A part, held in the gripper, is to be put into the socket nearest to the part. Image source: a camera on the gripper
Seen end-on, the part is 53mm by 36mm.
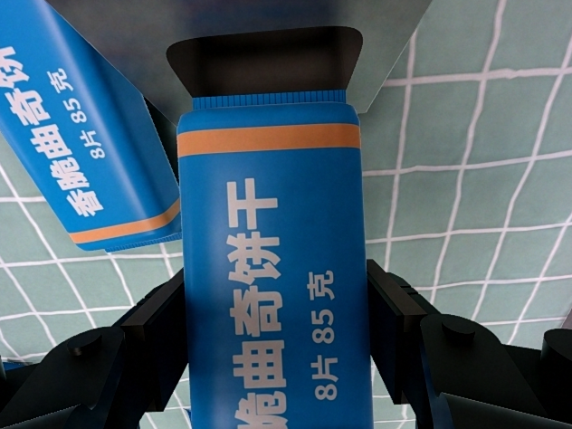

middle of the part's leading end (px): [268, 94]
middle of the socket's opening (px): [268, 79]
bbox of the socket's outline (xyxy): [152, 21, 372, 115]
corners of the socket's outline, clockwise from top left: [152, 41], [372, 21], [341, 103], [204, 115]
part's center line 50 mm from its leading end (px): [276, 244]
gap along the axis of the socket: 2.7 mm
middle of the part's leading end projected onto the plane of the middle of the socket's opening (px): [268, 86]
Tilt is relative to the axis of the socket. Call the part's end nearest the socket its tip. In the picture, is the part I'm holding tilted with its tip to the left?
No
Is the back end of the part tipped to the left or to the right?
left
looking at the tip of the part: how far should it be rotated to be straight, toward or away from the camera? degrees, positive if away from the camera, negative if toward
+6.4°
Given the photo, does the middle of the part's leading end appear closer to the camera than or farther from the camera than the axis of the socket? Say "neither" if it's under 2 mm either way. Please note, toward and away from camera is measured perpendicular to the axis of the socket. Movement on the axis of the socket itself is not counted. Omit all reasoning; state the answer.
farther
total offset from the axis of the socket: 3.7 mm
